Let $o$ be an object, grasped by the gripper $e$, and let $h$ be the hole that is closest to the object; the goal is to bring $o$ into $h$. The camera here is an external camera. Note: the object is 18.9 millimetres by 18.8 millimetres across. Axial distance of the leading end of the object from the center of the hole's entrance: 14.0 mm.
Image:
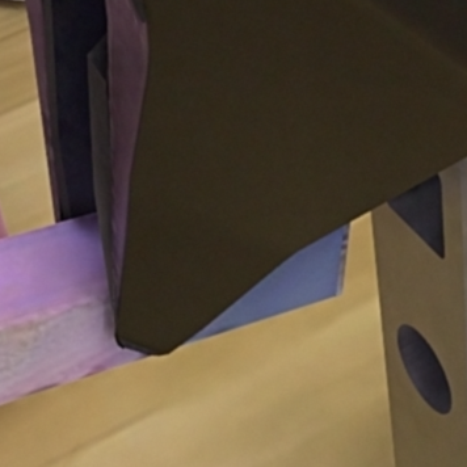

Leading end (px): [322, 224]
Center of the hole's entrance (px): [411, 189]
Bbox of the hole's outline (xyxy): [377, 116, 445, 262]
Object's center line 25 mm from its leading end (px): [190, 264]
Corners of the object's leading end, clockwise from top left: [301, 151], [352, 218], [343, 297], [295, 230]
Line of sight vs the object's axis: 68 degrees
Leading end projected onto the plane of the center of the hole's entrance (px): [390, 193]
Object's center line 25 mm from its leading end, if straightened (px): [195, 283]
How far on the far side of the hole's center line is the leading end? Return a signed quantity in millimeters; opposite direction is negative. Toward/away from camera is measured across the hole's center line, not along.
+9.6
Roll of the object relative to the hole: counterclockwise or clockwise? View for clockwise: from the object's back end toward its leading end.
Clockwise
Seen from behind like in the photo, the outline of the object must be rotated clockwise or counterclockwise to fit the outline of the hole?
counterclockwise
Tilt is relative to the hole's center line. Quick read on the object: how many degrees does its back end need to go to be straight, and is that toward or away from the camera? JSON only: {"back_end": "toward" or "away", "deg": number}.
{"back_end": "away", "deg": 4}
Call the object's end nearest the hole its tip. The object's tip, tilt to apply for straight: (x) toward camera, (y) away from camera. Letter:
x
